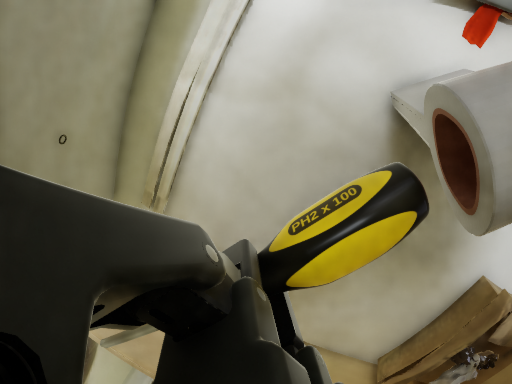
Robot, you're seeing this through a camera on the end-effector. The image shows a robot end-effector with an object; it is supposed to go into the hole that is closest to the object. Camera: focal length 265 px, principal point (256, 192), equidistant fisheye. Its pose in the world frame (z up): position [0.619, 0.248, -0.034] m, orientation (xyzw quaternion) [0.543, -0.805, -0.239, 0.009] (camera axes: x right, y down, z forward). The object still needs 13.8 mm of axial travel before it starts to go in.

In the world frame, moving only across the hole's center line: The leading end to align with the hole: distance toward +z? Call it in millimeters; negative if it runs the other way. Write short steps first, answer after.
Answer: Move toward the bottom of the picture ≈ -3.5 mm, along [-0.90, 0.00, 0.43]
Move away from the viewer ≈ -9.9 mm, along [-0.43, 0.00, -0.90]
z: -3.5 × 0.43 + -9.9 × -0.9 = 7.4 mm
=> 7.4
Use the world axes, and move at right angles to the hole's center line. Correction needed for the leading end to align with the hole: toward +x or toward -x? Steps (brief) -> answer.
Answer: Move toward the bottom of the picture ≈ -3.5 mm, along [-0.90, 0.00, 0.43]
Move away from the viewer ≈ -9.9 mm, along [-0.43, 0.00, -0.90]
x: -3.5 × -0.9 + -9.9 × -0.43 = 7.4 mm
=> +x
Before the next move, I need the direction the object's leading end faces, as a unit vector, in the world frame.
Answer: [0.19, -0.96, -0.19]
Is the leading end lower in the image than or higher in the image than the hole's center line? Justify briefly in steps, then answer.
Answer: Leading end at (417, 184), hole at (454, 161)
Gap along the axis ≈ 13.8 mm
Pushed straight in, it lands at (449, 173)
Its miss has a component of 10.0 px toward the bottom of the picture
Scale that way ≈ 2.86 px/mm
Offset = 10.0 / 2.86 = 3.5 mm
=> lower
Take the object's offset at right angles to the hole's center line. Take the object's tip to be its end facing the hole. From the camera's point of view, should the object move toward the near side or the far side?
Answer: Toward the near side.
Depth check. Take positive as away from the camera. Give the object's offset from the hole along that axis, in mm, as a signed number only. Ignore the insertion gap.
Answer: +9.9
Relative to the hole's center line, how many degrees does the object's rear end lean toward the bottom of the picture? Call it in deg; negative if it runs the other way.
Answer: 15
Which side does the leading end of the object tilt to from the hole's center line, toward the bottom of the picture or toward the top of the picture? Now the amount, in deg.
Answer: up, 15 deg
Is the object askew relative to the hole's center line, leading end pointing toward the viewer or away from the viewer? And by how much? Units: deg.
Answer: away, 5 deg
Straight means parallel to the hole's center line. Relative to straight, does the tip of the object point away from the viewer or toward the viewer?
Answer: away
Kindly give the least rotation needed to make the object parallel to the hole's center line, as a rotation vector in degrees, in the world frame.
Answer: [-11, 0, -11]
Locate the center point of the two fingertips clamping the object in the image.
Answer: (246, 277)
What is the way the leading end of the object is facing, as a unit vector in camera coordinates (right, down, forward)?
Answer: [0.81, -0.52, -0.25]
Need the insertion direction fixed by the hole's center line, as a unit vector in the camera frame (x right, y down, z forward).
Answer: [0.88, -0.30, -0.38]
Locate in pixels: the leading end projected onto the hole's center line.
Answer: (419, 173)
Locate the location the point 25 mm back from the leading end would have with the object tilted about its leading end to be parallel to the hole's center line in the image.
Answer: (354, 205)
